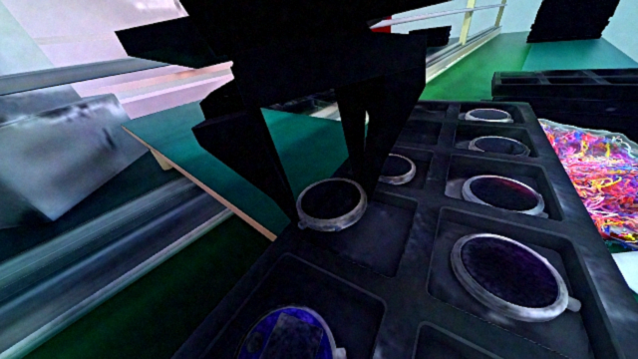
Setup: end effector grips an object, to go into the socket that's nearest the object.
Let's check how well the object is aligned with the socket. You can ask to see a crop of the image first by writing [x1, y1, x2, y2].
[190, 49, 500, 359]
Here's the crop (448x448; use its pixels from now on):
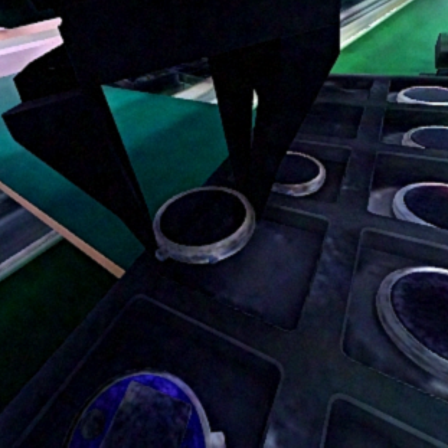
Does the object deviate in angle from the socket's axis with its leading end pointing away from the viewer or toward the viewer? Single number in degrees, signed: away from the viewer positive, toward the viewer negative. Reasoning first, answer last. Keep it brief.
If it were straight, the object would be seen about 47° from end-on
It's seen about 49° from end-on
Its rear end leans 49 - 47 = 2° away from the viewer, so its leading end points toward the viewer
=> -2
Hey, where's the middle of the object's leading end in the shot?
(204, 227)
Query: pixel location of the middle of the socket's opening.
(246, 243)
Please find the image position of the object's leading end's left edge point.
(157, 232)
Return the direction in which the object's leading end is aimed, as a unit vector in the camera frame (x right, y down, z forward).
[0.20, 0.81, 0.55]
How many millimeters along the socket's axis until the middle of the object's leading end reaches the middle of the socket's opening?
11.0 mm
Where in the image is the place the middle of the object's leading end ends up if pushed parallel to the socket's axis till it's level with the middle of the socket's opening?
(206, 244)
